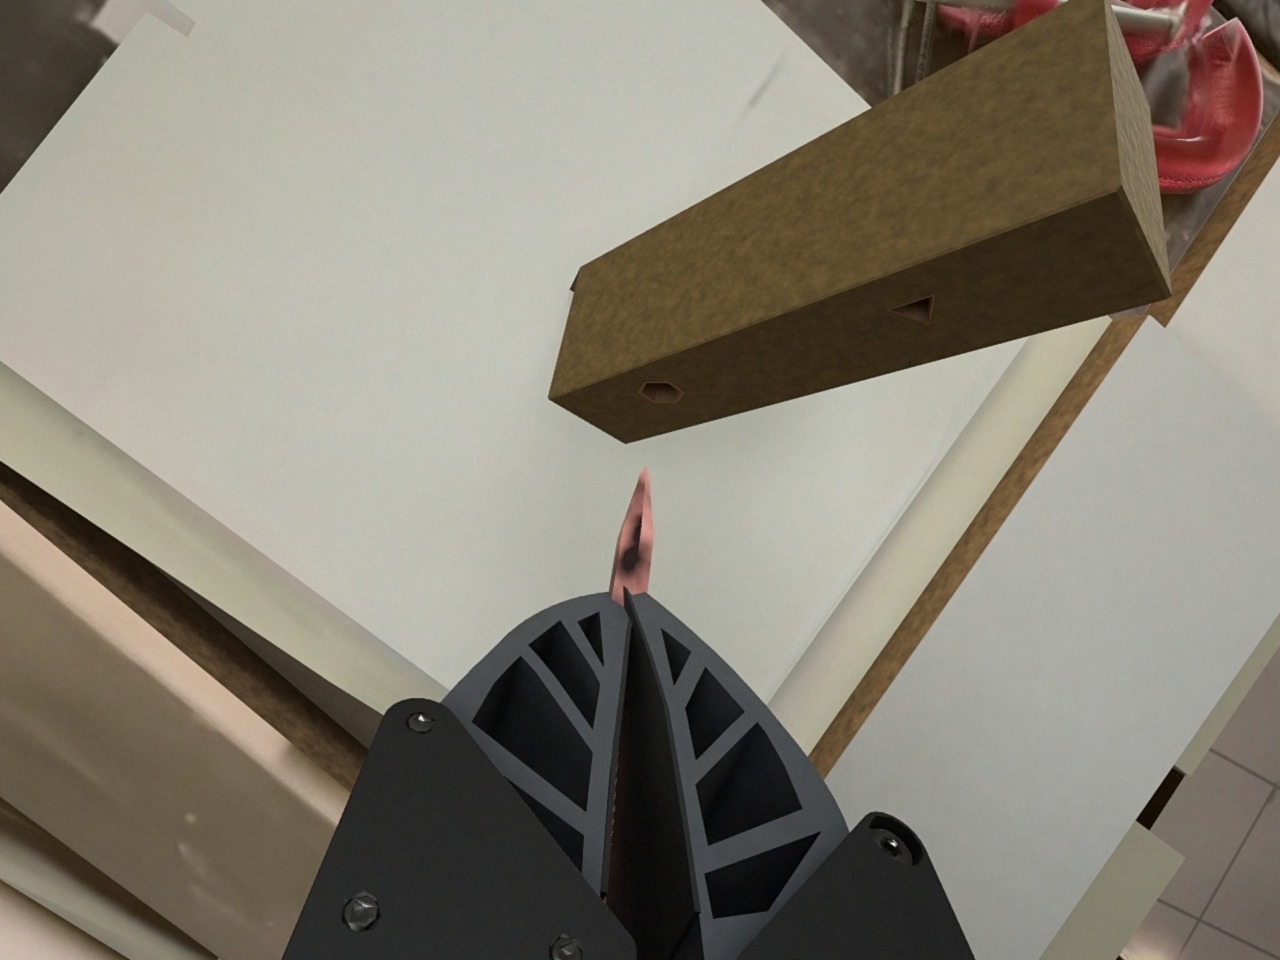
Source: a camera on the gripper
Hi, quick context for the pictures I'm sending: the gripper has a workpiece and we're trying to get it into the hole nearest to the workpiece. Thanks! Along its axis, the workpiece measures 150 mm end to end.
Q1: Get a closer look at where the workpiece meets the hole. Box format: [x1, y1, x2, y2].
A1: [580, 330, 850, 600]
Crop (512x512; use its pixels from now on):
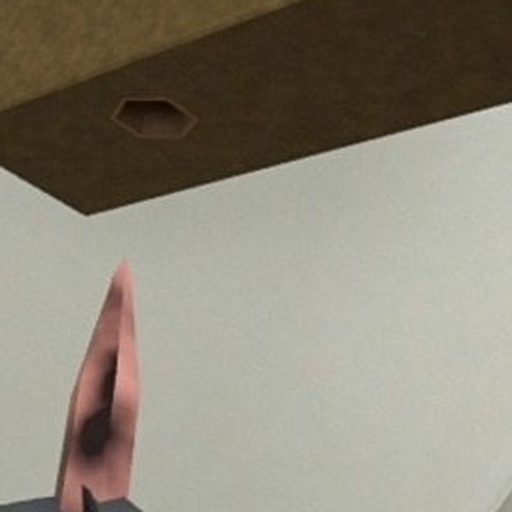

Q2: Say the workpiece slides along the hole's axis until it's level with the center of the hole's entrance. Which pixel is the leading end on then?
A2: (152,109)

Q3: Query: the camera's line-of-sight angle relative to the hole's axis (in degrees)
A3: 61°

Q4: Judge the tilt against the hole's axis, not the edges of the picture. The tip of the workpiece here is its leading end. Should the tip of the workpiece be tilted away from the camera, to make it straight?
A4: No

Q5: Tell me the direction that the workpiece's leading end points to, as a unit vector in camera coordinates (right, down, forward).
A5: [0.11, -0.72, 0.69]

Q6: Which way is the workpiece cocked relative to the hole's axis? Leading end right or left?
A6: Left

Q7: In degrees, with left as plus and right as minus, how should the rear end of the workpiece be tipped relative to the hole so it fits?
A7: +2°

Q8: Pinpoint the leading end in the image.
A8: (124,256)

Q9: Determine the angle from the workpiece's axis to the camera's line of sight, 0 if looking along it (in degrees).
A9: 45°

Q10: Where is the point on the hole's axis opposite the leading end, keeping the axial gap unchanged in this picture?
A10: (126,264)

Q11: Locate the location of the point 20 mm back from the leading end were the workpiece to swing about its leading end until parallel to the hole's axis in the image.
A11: (92,428)

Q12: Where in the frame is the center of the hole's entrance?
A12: (153,118)

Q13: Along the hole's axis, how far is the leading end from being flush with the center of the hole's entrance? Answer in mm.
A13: 18.7 mm

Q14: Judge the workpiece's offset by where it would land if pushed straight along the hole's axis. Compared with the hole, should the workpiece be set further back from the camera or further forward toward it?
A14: Further back

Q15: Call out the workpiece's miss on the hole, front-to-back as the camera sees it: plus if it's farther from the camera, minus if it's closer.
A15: -2.1 mm

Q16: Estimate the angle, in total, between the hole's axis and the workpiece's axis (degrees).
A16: 22°
